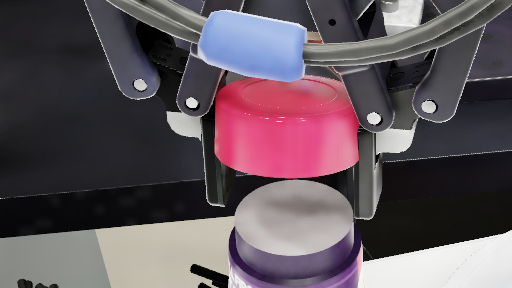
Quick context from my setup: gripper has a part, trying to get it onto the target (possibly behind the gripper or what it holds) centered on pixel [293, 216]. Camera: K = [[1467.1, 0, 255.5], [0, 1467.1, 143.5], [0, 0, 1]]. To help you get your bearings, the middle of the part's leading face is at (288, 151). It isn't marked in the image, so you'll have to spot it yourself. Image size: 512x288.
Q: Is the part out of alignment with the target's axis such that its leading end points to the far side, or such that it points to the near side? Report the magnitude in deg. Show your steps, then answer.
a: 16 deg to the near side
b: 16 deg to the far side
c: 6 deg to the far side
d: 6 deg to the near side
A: Leading end at (288, 151)
20 mm back along its center line: (289, 96)
If it were straight, that would be at (286, 104)
The difference has a component of 9.6 px to the far side
At about 1.7 px/mm, that's 9.6 / 1.7 = 5.6 mm
Its back end leans asin(5.6 / 20) = 16° that way, so its leading end points to the near side
So: a
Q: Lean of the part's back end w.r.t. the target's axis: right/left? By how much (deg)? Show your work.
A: Leading end at (288, 151)
20 mm back along its center line: (289, 96)
If it were straight, that would be at (286, 104)
The difference has a component of 3.2 px right
At about 2.97 px/mm, that's 3.2 / 2.97 = 1.1 mm
Its back end leans asin(1.1 / 20) = 3° that way, so its leading end points left
So: Right, 3 deg
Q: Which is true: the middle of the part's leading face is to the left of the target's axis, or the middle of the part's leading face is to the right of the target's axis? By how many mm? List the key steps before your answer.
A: Leading end at (288, 151), target at (293, 216)
Gap along the axis ≈ 27.1 mm
Pushed straight on, it lands at (291, 212)
Its miss has a component of 2.6 px left
Scale that way ≈ 2.83 px/mm
Offset = 2.6 / 2.83 = 0.9 mm
So: Left, 0.9 mm
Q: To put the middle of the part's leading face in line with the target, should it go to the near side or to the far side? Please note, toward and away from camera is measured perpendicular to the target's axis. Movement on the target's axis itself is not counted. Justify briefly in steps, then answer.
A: Leading end at (288, 151), target at (293, 216)
Gap along the axis ≈ 27.1 mm
Pushed straight on, it lands at (291, 212)
Its miss has a component of 3.6 px to the far side
Scale that way ≈ 1.79 px/mm
Offset = 3.6 / 1.79 = 2.0 mm
So: Near side
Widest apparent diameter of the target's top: 118 px
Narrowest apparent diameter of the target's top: 74 px
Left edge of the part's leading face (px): (214, 151)
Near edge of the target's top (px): (295, 255)
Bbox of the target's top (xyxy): [235, 180, 352, 254]
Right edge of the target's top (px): (353, 213)
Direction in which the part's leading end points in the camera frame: [0.00, 0.94, 0.34]
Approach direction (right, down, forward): [0.05, 0.80, 0.59]
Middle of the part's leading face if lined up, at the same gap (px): (291, 155)
